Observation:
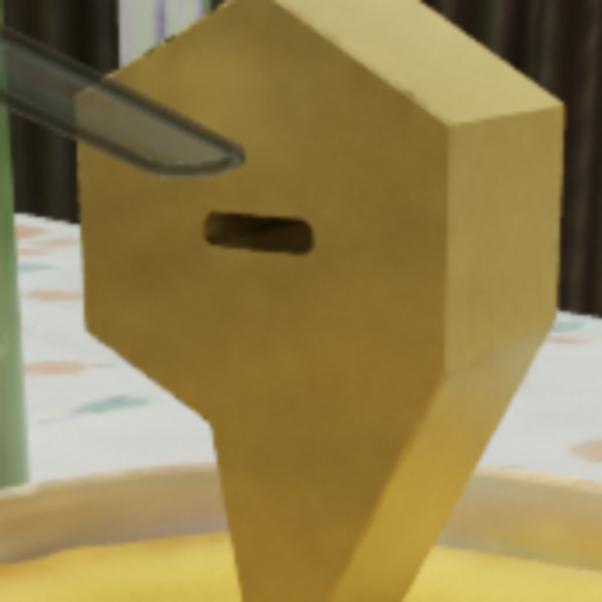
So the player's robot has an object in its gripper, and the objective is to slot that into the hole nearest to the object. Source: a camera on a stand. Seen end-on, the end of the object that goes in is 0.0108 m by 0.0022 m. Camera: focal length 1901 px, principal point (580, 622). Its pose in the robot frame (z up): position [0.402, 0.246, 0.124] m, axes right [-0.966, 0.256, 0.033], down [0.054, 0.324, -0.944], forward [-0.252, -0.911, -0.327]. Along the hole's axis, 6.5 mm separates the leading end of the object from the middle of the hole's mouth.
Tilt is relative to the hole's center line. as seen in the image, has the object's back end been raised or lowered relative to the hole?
it's been raised.
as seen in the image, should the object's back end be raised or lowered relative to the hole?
it should be lowered.
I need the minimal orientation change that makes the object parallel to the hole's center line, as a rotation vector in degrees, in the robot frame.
[-15, 9, 3]
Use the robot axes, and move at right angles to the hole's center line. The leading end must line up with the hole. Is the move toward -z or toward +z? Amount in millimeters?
-z, 7 mm
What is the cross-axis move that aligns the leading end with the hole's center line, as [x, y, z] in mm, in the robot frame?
[-1.1, 0.7, -6.8]
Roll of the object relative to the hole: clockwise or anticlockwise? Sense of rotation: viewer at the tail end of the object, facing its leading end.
Anticlockwise
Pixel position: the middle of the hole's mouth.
(258, 233)
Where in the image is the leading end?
(213, 169)
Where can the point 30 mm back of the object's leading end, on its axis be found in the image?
(27, 85)
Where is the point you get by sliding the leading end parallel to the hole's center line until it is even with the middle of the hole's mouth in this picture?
(245, 163)
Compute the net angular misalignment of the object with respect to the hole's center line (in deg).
18 degrees
